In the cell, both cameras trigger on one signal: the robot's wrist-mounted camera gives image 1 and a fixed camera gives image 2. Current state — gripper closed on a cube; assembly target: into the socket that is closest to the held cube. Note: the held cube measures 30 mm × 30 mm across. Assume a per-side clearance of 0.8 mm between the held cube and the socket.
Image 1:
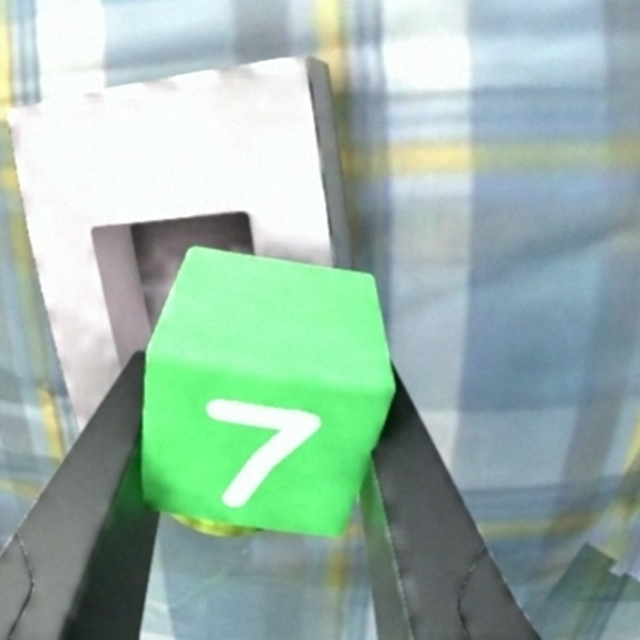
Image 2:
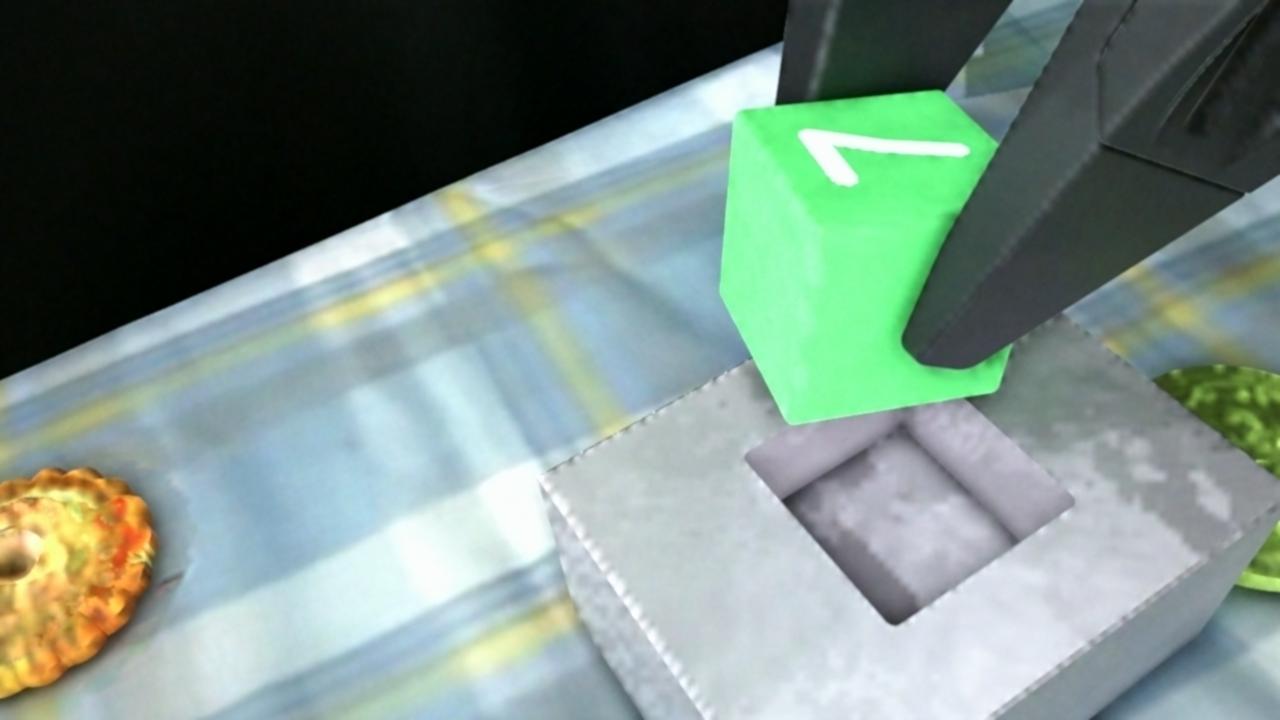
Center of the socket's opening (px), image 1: (179, 300)
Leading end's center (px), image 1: (268, 336)
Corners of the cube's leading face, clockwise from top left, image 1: (189, 243), (374, 272), (337, 413), (176, 388)
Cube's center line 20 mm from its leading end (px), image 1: (260, 411)
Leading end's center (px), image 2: (850, 341)
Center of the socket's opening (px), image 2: (904, 478)
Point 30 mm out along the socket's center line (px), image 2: (932, 330)
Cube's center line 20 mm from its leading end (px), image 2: (873, 219)
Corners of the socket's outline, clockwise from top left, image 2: (740, 455), (914, 353), (1079, 502), (892, 629)
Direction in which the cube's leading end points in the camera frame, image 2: [-0.02, 0.77, 0.64]
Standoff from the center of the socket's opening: 8 mm
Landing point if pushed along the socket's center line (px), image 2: (847, 378)
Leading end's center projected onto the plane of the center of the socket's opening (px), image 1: (277, 318)
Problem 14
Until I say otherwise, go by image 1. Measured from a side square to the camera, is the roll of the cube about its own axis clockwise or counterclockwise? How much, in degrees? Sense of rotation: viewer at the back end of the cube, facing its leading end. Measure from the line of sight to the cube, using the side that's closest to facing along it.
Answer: 3° clockwise
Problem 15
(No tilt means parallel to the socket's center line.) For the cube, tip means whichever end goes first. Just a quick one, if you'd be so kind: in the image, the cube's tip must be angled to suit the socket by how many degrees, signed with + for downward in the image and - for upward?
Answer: +9°
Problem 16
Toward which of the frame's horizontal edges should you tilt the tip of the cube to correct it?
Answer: Toward the bottom edge
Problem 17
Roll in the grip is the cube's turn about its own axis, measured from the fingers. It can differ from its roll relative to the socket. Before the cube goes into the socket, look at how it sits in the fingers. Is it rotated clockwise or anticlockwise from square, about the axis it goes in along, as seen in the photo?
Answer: It's rotated clockwise from square.
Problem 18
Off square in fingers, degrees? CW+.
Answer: +10°
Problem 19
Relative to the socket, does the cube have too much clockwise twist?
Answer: Yes.
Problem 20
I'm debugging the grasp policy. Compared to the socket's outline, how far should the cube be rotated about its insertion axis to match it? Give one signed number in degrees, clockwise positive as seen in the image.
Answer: -18°
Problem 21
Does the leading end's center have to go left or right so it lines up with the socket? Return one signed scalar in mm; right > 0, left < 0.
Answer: -19
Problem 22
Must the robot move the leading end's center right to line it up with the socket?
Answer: No
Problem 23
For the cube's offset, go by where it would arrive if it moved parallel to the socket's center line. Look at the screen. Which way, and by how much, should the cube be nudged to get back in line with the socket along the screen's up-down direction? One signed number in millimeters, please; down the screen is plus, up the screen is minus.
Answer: -2 mm
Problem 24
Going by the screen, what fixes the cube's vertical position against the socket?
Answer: Bring it higher
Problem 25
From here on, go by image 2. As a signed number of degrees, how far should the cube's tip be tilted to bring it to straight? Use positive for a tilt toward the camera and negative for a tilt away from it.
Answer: -11°
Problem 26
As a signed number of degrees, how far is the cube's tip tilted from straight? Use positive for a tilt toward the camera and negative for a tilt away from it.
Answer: +11°
